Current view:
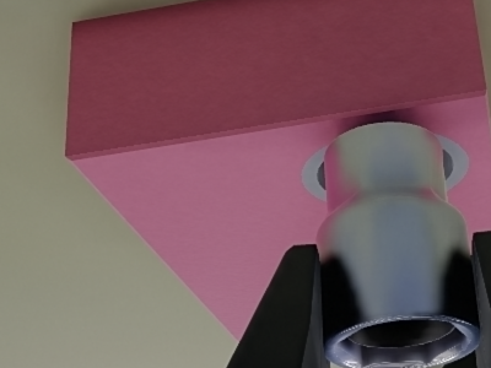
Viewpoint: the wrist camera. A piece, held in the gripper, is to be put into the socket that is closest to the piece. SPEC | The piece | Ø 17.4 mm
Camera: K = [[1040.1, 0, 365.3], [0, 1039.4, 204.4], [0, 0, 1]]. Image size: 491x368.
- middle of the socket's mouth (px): (385, 172)
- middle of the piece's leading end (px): (382, 153)
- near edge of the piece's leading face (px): (379, 121)
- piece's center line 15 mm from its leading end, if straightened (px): (394, 268)
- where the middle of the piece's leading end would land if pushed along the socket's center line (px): (380, 127)
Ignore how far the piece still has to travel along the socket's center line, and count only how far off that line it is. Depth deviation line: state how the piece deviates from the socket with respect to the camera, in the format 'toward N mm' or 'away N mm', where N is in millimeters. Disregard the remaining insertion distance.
toward 11.9 mm
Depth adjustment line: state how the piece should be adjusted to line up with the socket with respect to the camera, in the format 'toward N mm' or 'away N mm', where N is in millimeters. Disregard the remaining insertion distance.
away 11.9 mm
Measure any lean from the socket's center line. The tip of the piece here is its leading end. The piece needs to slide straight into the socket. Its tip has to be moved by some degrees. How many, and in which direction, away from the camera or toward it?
2 degrees, toward the camera.
